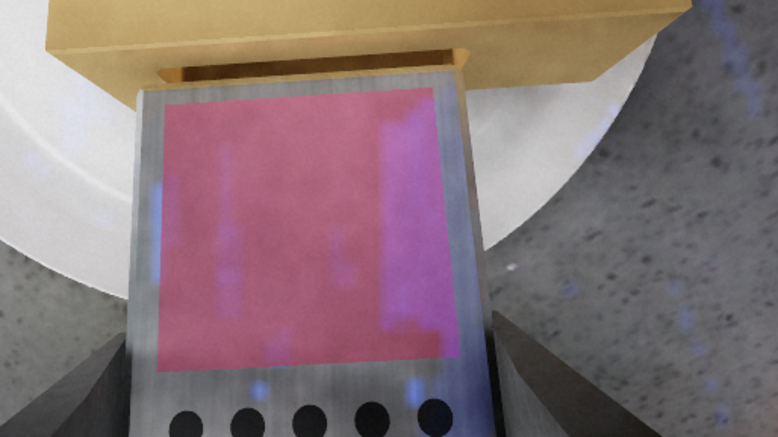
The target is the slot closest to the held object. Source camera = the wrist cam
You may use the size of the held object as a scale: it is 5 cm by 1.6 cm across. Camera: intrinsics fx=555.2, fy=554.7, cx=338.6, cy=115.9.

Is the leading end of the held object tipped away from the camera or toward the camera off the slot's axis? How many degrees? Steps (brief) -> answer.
If it were straight, the held object would be seen about 72° from end-on
It's seen about 72° from end-on
Its rear end leans 72 - 72 = 0°
Final answer: 0°
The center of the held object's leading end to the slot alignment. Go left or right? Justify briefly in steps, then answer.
Leading end at (302, 87), slot at (315, 76)
Gap along the axis ≈ 3.5 mm
Pushed straight in, it lands at (301, 67)
Its miss has a component of 13.6 px left
Scale that way ≈ 5.88 px/mm
Offset = 13.6 / 5.88 = 2.3 mm
Final answer: right
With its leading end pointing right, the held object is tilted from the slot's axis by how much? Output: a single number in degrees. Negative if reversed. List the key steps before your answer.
Leading end at (302, 87)
30 mm back along its center line: (310, 276)
If it were straight, that would be at (311, 276)
The difference has a component of 1.5 px left
At about 6.65 px/mm, that's 1.5 / 6.65 = 0.2 mm
Its rear end leans asin(0.2 / 30) = 0° that way
Final answer: 0
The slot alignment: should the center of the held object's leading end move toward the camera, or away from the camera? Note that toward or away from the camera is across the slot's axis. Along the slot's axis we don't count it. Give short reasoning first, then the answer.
Leading end at (302, 87), slot at (315, 76)
Gap along the axis ≈ 3.5 mm
Pushed straight in, it lands at (301, 67)
Its miss has a component of 9.3 px toward the camera
Scale that way ≈ 1.96 px/mm
Offset = 9.3 / 1.96 = 4.7 mm
Final answer: away
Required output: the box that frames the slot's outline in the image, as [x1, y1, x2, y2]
[151, 47, 473, 99]
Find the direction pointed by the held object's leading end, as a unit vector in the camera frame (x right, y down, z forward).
[-0.05, -0.96, 0.26]
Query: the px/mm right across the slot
5.7
